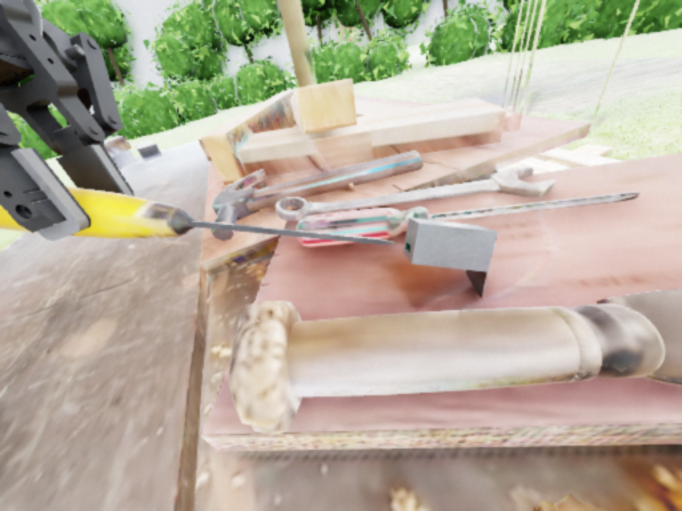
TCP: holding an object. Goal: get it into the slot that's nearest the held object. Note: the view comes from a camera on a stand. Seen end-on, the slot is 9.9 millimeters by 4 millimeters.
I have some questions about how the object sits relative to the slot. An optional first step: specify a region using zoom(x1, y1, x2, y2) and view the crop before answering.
zoom(310, 170, 450, 310)
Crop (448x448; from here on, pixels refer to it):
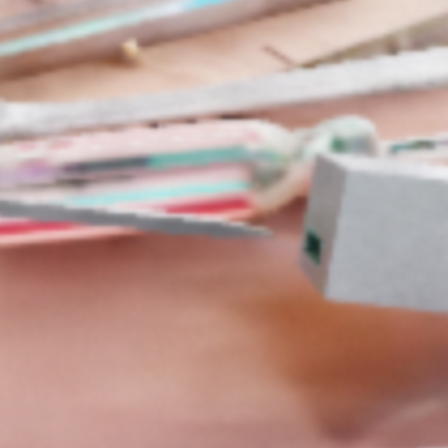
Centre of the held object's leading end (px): (269, 232)
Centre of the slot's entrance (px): (313, 246)
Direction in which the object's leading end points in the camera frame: [1.00, 0.10, 0.00]
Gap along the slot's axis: 8 mm
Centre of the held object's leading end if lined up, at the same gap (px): (267, 241)
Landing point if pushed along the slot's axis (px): (314, 237)
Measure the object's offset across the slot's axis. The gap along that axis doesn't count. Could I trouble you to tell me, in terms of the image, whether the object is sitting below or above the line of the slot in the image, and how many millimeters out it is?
Above, 1 mm
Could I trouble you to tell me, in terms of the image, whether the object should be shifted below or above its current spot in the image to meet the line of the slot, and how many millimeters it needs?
Below, 1 mm
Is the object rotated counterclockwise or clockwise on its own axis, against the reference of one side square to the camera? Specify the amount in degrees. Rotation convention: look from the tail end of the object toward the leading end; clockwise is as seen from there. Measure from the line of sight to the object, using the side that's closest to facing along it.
Unclear from this view: somewhere between 21.0° clockwise and 18.0° counterclockwise. I'd look again from closer, or from another side.
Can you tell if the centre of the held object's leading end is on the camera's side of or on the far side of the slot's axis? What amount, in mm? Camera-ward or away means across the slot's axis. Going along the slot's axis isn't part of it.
Can't tell exactly from this view: probably between 6 mm to the camera's side and 6 mm to the far side. I'd look again from closer, or from another side.
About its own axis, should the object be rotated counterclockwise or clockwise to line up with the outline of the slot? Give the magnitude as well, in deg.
Unclear from this view: probably between 35.0° clockwise and 5.0° counterclockwise. A closer look or another angle would help.
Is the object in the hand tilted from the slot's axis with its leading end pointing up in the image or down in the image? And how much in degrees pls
0.9° up
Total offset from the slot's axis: 2 mm
